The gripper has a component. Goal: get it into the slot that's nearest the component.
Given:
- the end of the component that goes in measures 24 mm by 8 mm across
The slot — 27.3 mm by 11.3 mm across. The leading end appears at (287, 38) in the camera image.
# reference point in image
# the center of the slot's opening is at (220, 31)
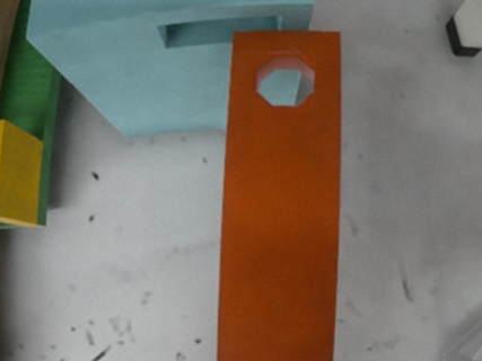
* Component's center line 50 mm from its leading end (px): (280, 249)
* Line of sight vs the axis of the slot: 59 degrees
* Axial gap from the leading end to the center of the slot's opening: 2 mm
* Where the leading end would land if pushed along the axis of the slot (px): (286, 31)
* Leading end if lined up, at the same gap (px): (220, 38)

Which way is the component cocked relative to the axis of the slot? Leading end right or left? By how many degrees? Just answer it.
Right, 5 degrees

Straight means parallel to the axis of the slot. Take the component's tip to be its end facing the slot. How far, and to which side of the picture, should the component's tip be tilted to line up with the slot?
5° to the left

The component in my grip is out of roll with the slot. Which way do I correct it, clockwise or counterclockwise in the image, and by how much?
Clockwise, by 6°.

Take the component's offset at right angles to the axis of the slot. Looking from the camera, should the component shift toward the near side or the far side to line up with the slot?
Near side

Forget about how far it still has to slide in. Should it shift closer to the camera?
Yes
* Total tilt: 6 degrees
